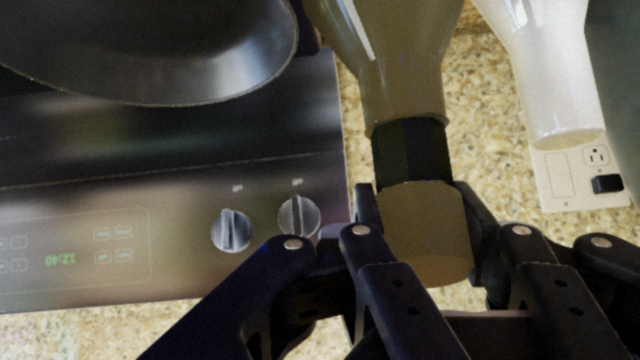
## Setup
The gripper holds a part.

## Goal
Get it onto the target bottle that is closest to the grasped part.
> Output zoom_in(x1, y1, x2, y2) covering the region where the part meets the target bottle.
zoom_in(360, 160, 500, 300)
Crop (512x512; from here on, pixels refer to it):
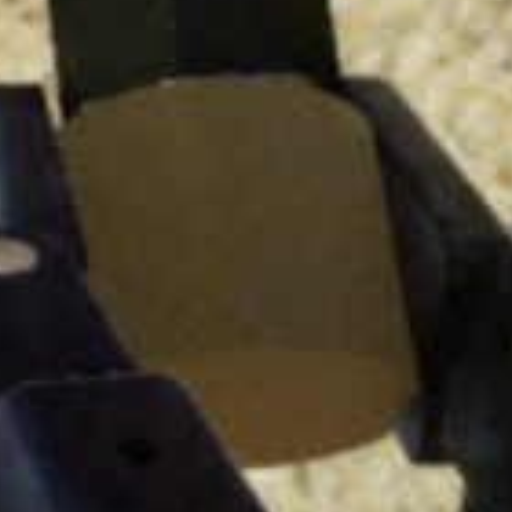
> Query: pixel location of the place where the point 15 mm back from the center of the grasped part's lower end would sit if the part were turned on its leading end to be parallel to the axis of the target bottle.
(220,316)
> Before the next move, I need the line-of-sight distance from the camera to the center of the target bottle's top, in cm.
15.9 cm
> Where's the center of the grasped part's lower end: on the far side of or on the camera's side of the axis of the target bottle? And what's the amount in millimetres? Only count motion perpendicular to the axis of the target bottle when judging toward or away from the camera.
1 mm to the far side
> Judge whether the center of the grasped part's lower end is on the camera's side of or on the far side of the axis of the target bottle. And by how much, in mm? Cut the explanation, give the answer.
1 mm to the far side
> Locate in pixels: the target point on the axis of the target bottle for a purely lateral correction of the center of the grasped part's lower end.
(204,156)
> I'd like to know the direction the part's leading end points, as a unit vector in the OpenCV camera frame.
[0.00, -0.86, 0.52]
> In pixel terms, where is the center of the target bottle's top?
(198,109)
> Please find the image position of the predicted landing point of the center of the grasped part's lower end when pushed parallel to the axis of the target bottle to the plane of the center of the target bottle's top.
(193,111)
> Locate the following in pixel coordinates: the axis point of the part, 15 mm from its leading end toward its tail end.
(217,304)
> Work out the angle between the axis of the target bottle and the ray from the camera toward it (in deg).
78
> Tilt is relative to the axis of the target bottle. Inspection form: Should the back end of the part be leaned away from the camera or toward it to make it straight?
The back end should be leaned 18° away from the camera.
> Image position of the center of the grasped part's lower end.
(199,158)
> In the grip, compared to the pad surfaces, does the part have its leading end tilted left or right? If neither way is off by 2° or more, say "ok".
ok
